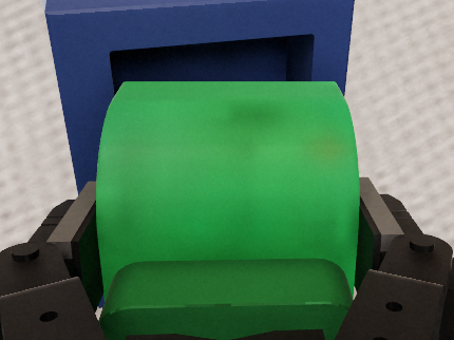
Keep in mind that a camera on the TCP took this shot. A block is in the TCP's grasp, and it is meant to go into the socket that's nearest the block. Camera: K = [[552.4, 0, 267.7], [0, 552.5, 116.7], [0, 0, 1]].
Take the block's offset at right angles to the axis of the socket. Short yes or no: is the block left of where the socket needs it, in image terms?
Yes

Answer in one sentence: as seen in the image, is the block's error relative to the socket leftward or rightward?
Its error is leftward.

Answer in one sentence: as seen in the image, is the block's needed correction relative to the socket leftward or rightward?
Its needed correction is rightward.

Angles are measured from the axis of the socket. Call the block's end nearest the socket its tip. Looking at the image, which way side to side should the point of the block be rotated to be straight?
Left

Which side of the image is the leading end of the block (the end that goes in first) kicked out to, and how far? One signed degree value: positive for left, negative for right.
-10°

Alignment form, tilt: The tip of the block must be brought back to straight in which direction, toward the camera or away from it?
The tip must be brought back 13° toward the camera.

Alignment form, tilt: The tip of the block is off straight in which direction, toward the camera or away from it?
The tip is off straight by 13° away from the camera.

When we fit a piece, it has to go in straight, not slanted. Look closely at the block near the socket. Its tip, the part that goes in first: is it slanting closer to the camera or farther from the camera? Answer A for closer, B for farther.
B

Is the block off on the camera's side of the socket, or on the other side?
the other side

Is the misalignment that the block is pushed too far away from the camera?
Yes

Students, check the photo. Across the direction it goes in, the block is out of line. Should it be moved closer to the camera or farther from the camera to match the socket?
Closer
